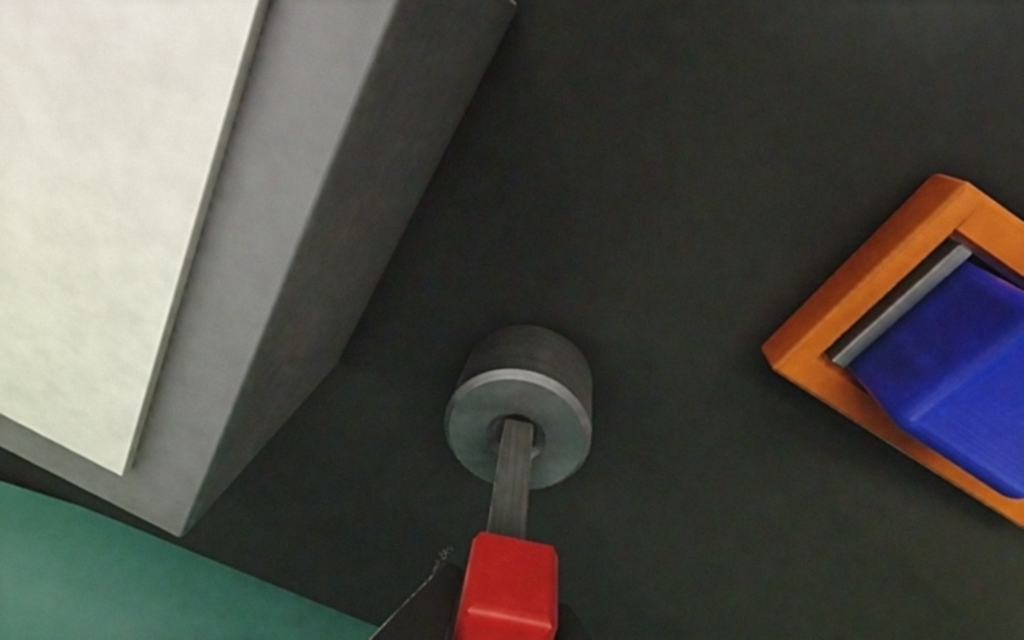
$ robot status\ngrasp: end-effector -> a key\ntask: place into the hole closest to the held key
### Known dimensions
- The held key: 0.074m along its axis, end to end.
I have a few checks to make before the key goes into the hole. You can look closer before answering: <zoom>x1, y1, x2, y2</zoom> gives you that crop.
<zoom>430, 340, 600, 510</zoom>
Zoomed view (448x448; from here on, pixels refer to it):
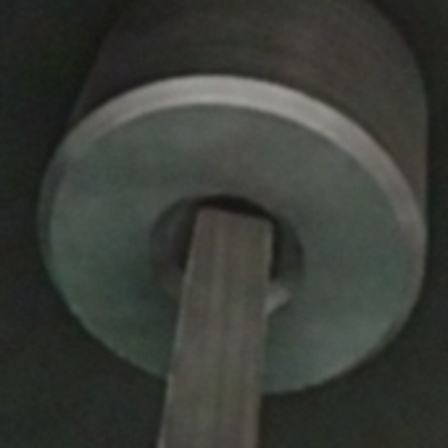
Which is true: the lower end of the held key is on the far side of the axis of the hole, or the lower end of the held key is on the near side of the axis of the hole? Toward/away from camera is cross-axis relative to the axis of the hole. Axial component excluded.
near side
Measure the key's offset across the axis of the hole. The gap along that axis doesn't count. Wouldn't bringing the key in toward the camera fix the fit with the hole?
No
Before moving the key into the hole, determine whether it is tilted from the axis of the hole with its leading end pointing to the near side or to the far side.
far side
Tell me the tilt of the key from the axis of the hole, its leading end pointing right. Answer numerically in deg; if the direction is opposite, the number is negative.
-3
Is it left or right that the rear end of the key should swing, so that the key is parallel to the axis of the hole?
left
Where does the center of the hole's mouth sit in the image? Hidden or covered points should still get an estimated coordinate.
(225, 256)
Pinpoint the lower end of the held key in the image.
(230, 240)
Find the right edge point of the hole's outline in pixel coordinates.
(297, 273)
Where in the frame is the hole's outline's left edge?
(153, 239)
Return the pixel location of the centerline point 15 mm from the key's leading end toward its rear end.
(219, 332)
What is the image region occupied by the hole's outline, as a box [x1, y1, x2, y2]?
[153, 195, 298, 314]
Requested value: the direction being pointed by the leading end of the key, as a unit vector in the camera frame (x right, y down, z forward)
[0.08, -0.40, 0.91]
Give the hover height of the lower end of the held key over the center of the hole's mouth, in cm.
0.24 cm
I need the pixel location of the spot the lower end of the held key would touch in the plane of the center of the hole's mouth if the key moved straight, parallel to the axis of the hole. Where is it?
(233, 226)
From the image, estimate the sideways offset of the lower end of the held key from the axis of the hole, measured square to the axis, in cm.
0.43 cm
